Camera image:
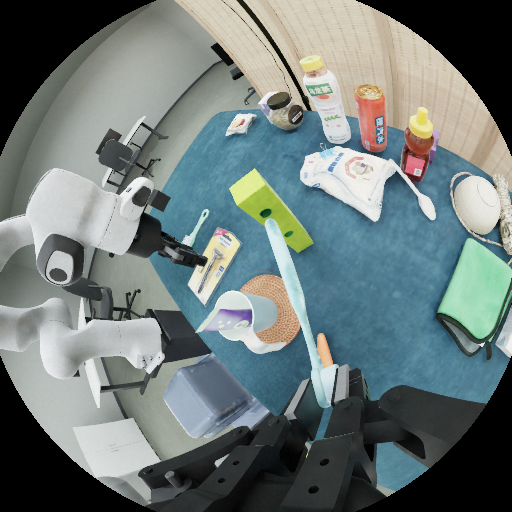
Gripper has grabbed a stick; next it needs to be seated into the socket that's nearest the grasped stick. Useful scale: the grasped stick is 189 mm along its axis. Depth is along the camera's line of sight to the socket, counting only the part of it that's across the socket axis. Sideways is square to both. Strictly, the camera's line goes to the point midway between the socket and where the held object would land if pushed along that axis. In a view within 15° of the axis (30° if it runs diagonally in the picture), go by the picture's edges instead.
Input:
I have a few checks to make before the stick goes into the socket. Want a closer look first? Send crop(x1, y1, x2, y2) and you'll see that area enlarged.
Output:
crop(220, 170, 320, 270)
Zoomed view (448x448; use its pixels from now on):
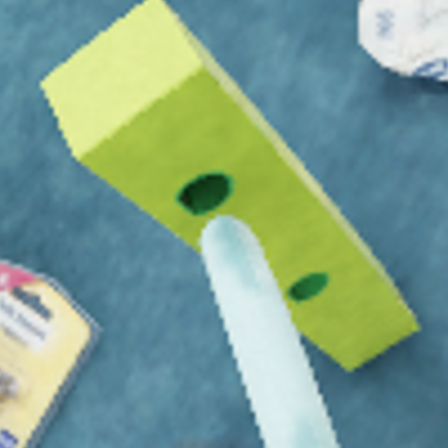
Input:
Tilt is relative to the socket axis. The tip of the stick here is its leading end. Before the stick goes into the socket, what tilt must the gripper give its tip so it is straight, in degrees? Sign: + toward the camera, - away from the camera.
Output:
+22°
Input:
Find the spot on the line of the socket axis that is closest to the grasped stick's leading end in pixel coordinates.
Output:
(221, 225)
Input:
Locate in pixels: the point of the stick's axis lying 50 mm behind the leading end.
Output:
(266, 352)
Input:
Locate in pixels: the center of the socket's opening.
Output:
(204, 194)
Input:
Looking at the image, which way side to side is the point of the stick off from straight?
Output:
Right
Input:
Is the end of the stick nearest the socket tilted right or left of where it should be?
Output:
right
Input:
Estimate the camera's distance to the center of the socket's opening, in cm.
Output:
22.7 cm
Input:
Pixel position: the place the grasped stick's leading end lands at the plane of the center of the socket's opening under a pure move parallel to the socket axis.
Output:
(203, 195)
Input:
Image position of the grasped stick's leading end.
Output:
(220, 226)
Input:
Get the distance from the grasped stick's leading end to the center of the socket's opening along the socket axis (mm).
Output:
11.4 mm
